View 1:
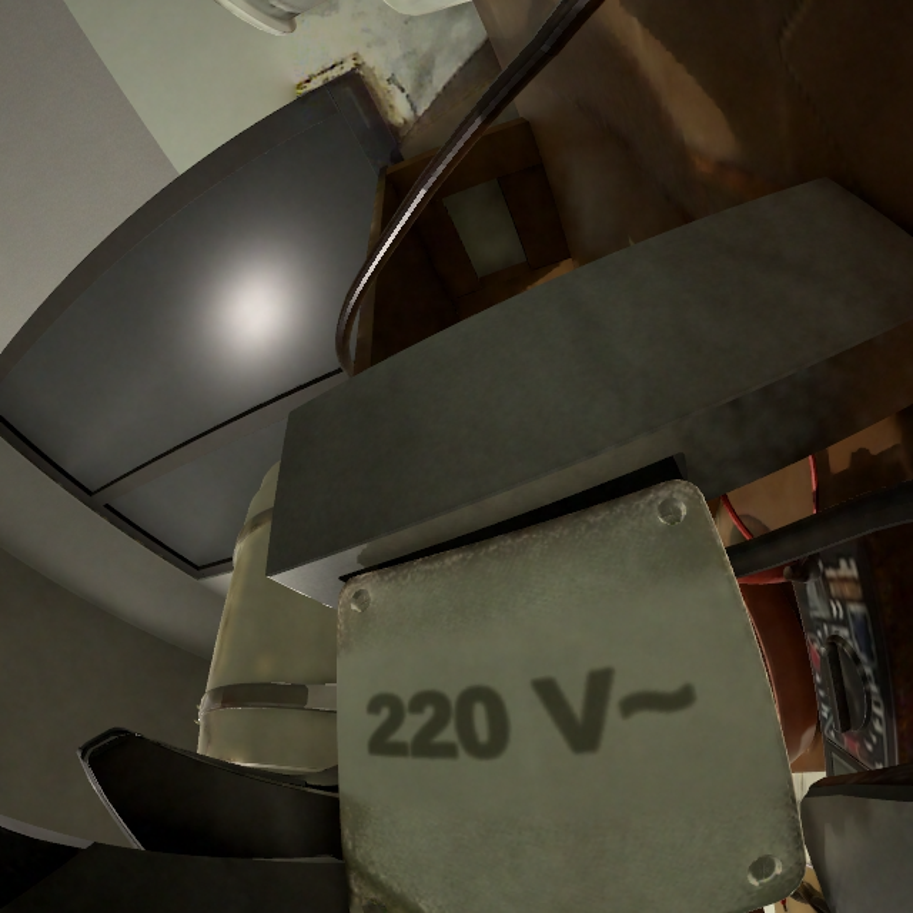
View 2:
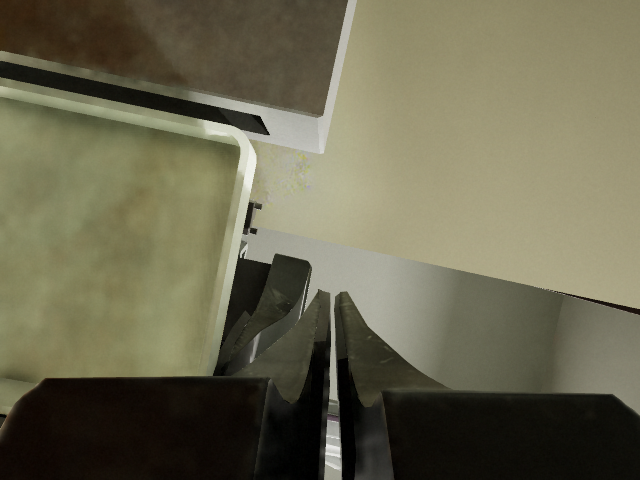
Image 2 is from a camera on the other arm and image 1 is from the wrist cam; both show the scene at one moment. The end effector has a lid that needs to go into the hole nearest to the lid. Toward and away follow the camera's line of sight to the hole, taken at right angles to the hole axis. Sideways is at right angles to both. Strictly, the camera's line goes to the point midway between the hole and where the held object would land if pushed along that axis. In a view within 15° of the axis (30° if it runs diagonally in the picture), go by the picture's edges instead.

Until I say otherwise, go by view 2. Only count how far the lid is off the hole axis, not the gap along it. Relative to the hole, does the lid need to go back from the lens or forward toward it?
Forward toward the lens, 2.4 mm.
